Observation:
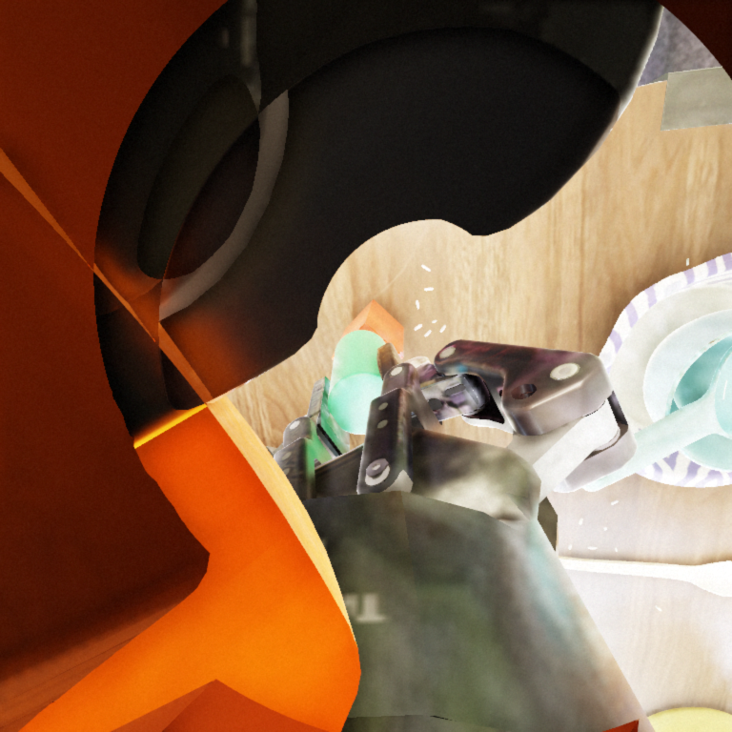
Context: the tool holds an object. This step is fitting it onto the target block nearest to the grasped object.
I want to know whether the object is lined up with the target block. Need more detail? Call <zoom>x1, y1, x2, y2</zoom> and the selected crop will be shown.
<zoom>270, 280, 440, 450</zoom>
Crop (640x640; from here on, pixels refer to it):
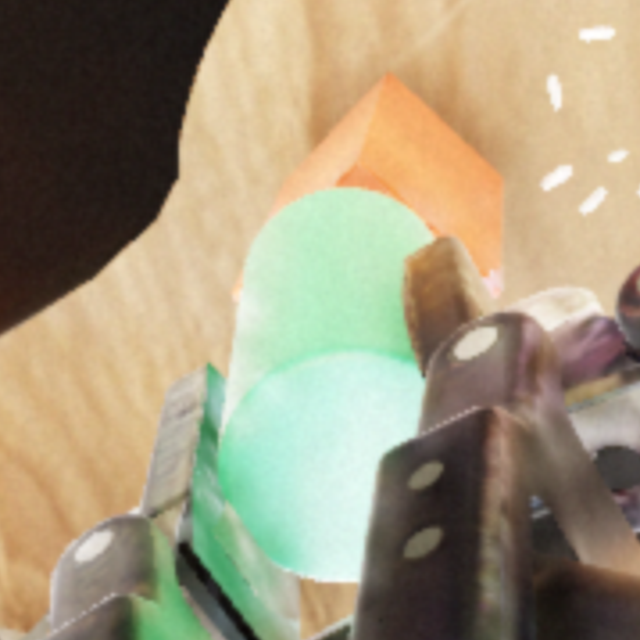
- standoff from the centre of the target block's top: 4 mm
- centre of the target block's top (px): (364,294)

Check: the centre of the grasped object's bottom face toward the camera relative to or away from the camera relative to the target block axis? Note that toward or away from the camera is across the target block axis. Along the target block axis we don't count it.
toward

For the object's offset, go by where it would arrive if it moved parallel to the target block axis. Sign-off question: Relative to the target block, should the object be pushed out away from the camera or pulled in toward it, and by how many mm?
Out away from the camera, 3 mm
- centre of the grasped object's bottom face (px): (344,281)
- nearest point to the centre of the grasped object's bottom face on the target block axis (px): (362,303)
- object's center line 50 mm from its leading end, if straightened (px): (301,427)
